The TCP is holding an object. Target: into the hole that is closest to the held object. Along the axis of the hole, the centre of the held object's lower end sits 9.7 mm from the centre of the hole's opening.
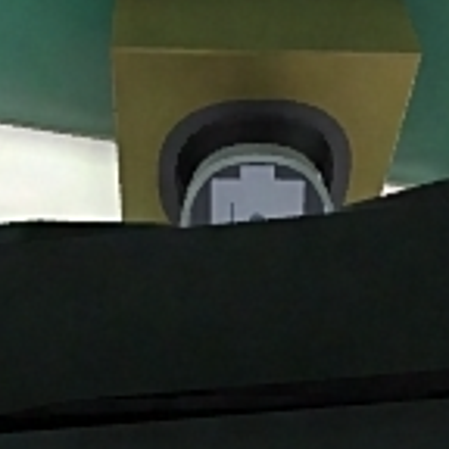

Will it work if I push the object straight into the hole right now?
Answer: No. Tilt the object's tail end 32° away from the viewer, pivoting on its leading end. Then guide it straight in.

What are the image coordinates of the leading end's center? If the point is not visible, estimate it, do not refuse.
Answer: [256, 223]

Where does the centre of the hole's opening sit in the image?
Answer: [254, 182]

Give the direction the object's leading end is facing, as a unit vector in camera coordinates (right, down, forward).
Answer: [0.04, -0.25, 0.97]

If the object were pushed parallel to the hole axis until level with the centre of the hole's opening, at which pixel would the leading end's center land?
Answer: [253, 183]
